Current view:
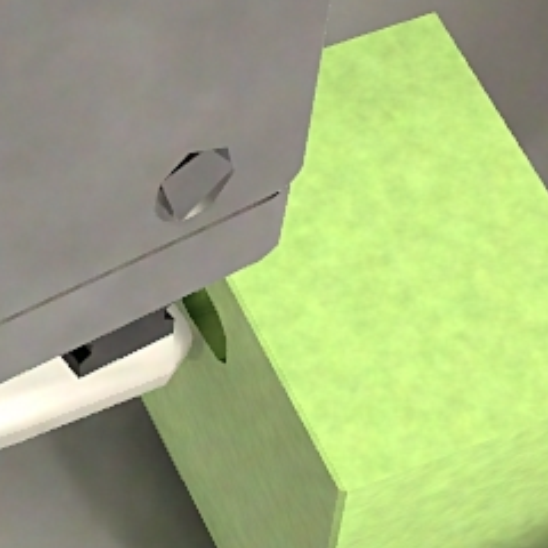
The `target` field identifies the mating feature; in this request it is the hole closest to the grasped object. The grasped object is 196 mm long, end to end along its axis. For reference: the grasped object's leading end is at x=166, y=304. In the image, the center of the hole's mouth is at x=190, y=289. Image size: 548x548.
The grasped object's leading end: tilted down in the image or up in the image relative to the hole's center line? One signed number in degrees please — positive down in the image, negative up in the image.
0
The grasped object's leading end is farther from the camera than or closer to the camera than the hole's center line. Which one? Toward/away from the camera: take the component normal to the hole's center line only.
Farther
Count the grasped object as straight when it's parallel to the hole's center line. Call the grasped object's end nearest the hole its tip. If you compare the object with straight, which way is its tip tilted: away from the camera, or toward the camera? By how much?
Away from the camera, 15 degrees
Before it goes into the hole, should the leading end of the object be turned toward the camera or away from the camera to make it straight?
toward
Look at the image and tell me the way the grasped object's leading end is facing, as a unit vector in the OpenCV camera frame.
[0.83, -0.29, 0.47]
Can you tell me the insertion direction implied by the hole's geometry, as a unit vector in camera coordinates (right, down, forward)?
[0.92, -0.32, 0.22]
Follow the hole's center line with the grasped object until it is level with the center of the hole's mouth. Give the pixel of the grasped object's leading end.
x=189, y=296
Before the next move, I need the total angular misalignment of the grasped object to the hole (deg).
15°
